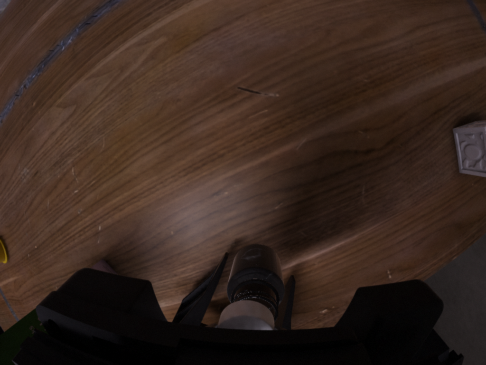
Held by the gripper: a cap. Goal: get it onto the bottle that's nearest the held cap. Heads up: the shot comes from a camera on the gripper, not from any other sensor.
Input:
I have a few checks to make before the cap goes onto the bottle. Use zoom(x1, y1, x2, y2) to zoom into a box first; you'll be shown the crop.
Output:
zoom(210, 255, 320, 365)
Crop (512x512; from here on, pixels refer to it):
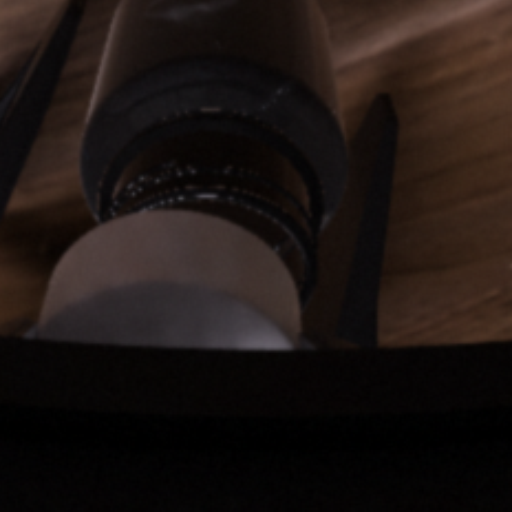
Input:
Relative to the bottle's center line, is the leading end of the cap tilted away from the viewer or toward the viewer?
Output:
away
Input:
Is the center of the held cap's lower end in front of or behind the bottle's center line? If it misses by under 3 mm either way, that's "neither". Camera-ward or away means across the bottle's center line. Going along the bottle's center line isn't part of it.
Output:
behind
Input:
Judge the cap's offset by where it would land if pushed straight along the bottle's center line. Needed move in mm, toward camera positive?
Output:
4 mm
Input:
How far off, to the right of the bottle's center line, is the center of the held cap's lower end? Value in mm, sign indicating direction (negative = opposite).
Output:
-5
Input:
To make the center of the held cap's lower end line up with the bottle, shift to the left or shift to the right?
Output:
right
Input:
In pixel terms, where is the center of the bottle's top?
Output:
[206, 278]
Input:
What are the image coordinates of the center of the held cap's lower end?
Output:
[172, 312]
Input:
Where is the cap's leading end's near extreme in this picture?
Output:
[179, 209]
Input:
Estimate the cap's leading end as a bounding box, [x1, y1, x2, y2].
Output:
[47, 209, 299, 403]
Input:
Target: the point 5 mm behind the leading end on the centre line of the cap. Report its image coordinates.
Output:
[170, 331]
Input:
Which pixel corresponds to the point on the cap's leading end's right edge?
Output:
[298, 318]
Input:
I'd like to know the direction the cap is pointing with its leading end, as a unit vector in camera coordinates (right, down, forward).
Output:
[0.07, -0.03, 1.00]
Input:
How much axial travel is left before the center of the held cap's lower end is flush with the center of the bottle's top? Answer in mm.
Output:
4 mm
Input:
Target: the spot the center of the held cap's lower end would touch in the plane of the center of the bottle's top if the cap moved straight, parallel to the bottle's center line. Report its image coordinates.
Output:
[174, 295]
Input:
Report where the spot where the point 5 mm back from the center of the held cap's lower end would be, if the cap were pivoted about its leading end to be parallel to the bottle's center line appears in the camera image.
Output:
[170, 334]
